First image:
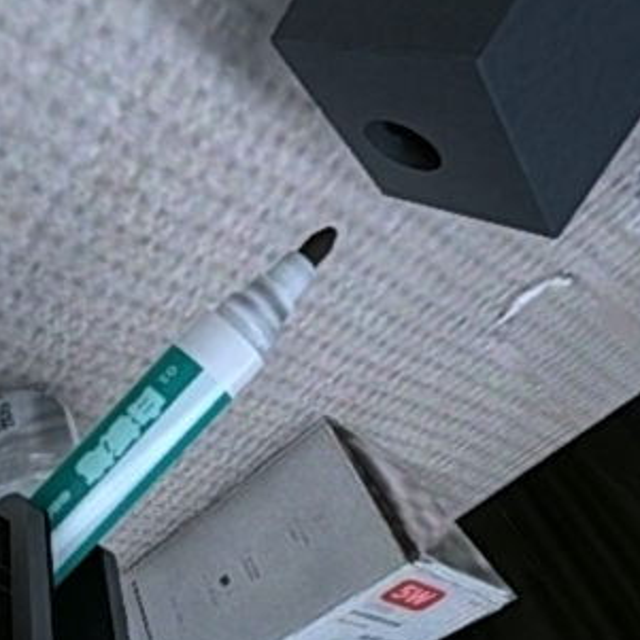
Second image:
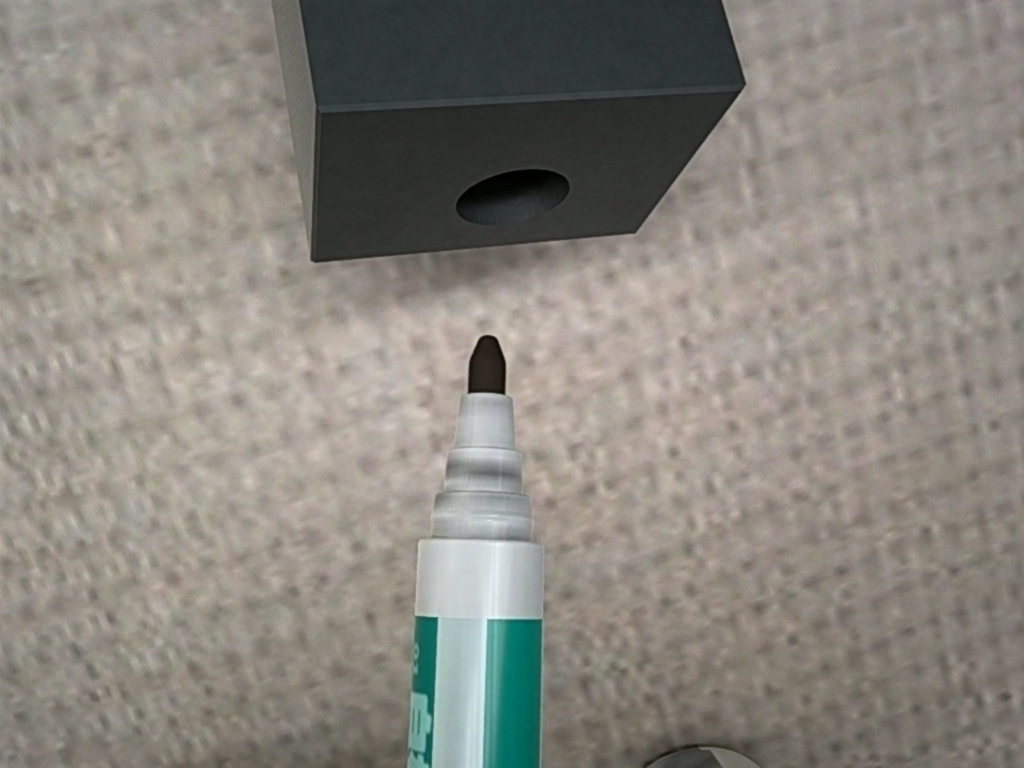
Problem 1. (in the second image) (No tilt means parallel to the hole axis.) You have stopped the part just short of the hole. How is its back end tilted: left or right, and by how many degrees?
Left, 13°

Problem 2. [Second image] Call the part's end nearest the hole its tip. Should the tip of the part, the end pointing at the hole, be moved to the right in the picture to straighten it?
No

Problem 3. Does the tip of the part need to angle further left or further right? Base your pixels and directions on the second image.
Further left

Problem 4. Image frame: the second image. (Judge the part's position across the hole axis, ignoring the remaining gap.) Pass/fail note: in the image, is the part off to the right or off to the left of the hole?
Off to the left

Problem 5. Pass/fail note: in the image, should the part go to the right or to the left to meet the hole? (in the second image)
To the right

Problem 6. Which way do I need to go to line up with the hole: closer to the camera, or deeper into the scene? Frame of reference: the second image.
Deeper into the scene.

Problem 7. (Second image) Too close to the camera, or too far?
Too close.

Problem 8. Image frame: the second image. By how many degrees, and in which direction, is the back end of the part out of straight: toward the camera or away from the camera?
2°, away from the camera
